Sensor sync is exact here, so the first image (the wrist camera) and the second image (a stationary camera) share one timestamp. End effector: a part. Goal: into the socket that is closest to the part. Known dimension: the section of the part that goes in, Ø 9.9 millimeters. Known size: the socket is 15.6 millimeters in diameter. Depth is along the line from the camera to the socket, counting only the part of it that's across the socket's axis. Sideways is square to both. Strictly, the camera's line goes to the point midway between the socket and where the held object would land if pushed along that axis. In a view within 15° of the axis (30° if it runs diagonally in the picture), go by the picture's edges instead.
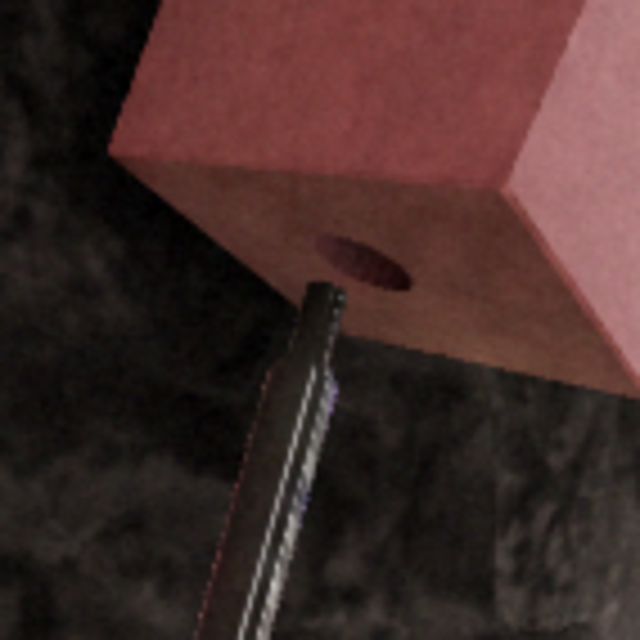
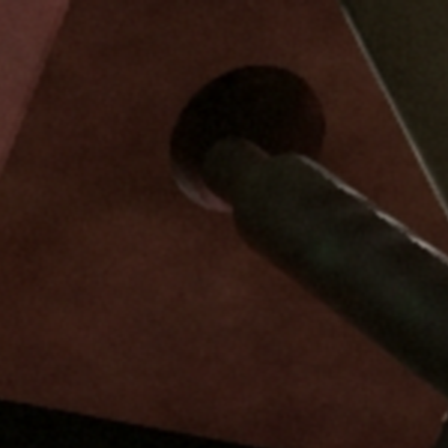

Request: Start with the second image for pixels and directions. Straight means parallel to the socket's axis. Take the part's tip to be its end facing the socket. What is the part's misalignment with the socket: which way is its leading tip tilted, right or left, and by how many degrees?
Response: Left, 8 degrees
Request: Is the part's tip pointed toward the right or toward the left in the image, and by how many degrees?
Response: Toward the left, 8°
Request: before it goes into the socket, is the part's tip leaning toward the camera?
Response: no
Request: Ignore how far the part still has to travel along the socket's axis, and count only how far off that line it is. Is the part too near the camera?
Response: Yes
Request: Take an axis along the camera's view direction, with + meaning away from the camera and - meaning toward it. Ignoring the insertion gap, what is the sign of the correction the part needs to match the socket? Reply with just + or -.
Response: +
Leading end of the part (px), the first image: (327, 291)
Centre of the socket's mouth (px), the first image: (362, 263)
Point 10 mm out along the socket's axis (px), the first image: (333, 331)
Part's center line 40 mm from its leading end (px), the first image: (251, 566)
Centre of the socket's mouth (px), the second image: (247, 139)
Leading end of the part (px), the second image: (231, 167)
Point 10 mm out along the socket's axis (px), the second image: (283, 188)
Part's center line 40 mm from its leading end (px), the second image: (396, 289)
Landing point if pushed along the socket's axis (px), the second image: (210, 138)
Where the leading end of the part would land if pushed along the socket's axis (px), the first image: (344, 249)
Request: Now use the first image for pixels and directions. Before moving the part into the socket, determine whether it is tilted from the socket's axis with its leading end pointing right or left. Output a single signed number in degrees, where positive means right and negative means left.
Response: -7
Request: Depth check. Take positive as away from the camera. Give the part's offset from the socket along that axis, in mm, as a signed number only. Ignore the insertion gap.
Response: -2.3
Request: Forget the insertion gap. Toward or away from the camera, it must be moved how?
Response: Away from the camera
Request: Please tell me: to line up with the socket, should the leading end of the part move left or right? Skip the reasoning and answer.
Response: Right
